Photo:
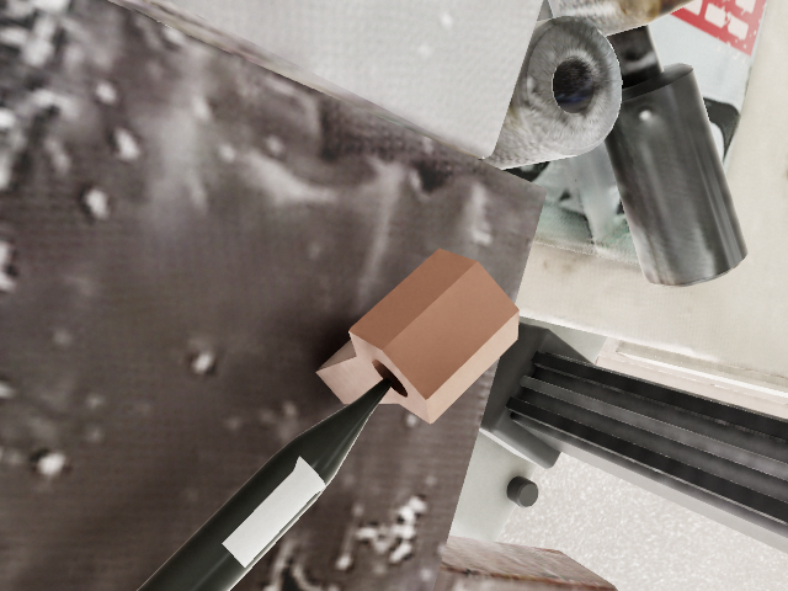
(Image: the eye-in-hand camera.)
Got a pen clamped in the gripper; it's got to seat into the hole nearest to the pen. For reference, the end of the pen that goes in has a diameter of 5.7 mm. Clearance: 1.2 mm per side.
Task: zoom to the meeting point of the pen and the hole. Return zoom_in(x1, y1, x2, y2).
zoom_in(270, 320, 460, 510)
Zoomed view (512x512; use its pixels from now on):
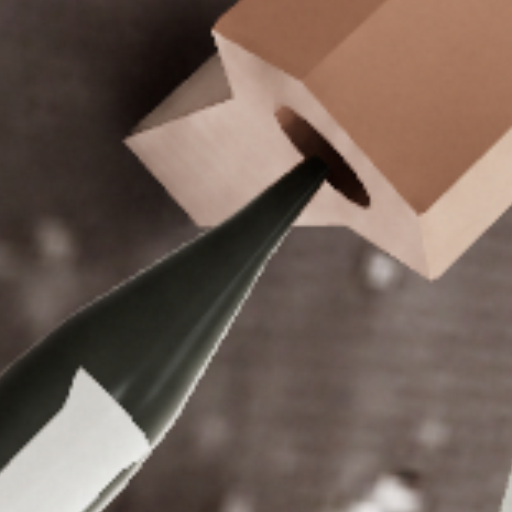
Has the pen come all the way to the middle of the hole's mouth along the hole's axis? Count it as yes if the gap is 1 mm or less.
Yes
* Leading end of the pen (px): (320, 163)
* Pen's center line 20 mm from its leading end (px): (66, 424)
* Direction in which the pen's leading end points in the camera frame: [0.67, -0.64, 0.37]
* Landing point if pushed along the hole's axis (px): (330, 154)
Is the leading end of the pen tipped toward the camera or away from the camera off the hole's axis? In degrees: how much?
Away, 5°
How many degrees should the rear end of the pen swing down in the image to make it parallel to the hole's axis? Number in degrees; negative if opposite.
-2
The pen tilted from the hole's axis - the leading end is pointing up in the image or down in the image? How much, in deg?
Up, 2°
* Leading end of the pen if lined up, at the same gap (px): (312, 165)
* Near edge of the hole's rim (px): (332, 145)
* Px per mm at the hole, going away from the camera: 3.7
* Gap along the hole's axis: 0.8 mm
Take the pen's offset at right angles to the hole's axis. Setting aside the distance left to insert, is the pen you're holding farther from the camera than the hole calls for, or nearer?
Nearer
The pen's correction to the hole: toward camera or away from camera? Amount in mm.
Away from camera, 2.0 mm.
